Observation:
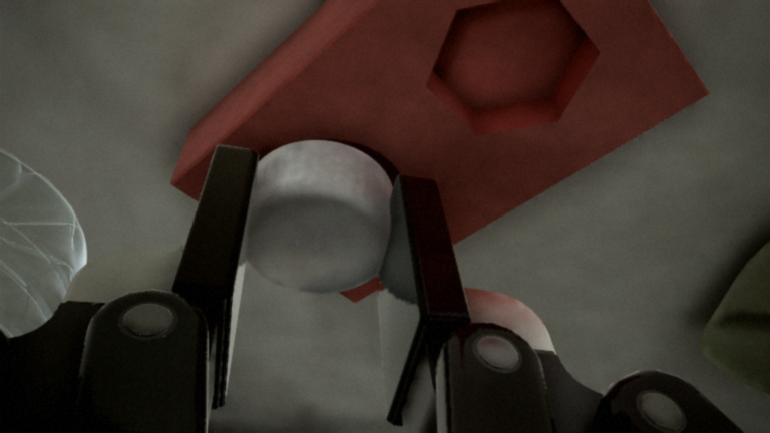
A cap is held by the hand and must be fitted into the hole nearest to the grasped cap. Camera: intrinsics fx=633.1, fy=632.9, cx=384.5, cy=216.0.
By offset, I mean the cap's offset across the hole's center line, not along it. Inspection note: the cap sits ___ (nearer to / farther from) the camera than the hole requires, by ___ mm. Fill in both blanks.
Nearer to, 4 mm
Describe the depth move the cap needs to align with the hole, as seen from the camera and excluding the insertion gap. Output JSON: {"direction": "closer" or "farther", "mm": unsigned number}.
{"direction": "farther", "mm": 4}
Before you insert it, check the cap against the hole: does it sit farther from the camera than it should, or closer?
Closer
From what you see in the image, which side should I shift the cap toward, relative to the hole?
The right
